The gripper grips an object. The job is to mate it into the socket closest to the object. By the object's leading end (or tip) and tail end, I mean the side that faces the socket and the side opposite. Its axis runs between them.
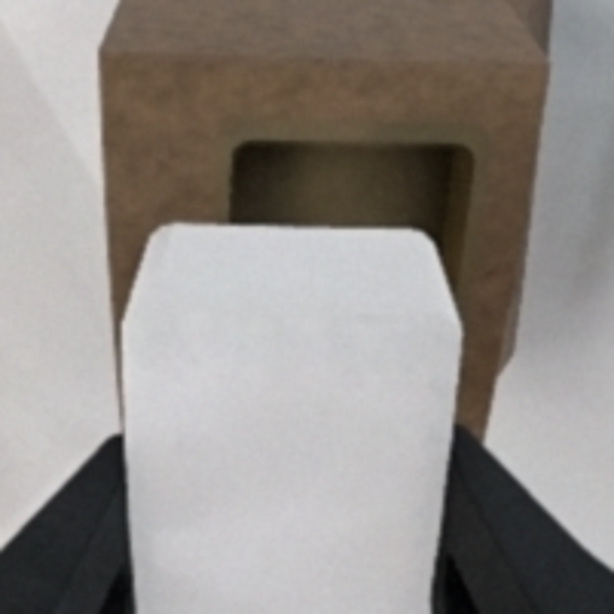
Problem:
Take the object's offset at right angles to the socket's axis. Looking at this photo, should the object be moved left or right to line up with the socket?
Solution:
It should be moved right.
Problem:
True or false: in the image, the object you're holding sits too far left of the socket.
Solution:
True
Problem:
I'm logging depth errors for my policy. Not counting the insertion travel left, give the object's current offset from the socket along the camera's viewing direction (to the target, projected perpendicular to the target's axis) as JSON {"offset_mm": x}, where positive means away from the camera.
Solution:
{"offset_mm": -5.9}
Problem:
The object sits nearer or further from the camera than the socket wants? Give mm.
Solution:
Nearer, 5.9 mm.
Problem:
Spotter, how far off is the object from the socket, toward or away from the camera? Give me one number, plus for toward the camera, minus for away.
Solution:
+5.9 mm
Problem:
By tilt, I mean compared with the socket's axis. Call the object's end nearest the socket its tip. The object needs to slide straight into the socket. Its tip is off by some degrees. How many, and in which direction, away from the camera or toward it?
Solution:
9 degrees, away from the camera.
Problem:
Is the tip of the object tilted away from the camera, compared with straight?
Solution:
Yes
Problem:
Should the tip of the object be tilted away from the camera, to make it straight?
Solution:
No
